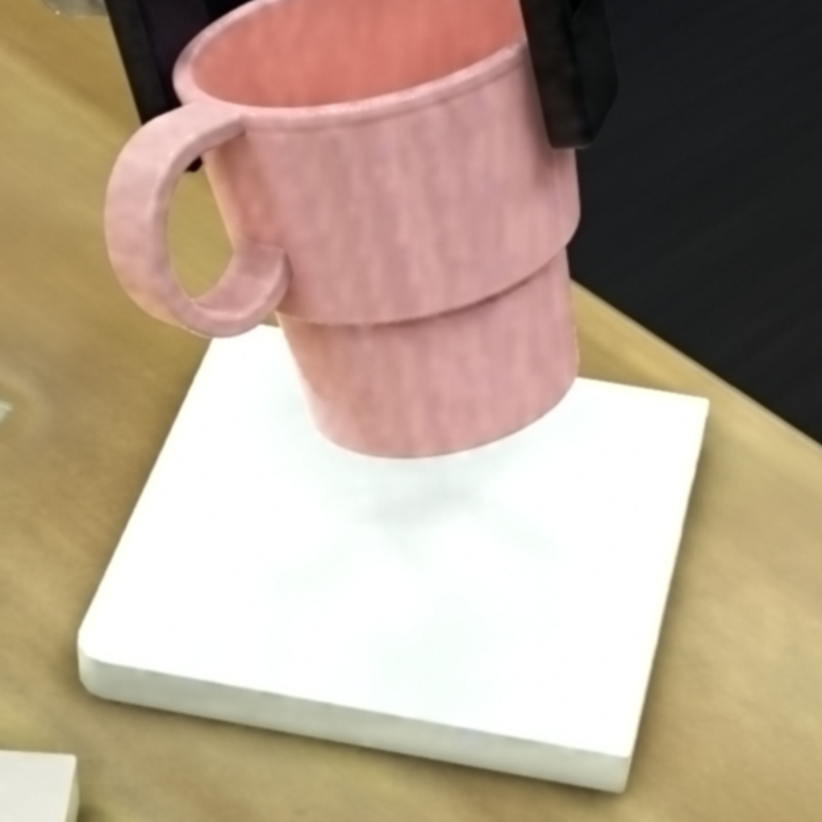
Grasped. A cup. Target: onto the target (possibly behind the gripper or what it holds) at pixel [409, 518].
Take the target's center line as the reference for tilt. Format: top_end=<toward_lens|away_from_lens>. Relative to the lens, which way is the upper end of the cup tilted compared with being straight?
top_end=away_from_lens
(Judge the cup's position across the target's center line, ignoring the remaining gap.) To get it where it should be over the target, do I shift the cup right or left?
left
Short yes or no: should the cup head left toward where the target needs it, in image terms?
Yes
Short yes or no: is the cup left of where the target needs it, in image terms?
No
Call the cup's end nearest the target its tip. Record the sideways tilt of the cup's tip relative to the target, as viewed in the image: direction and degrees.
Right, 15°
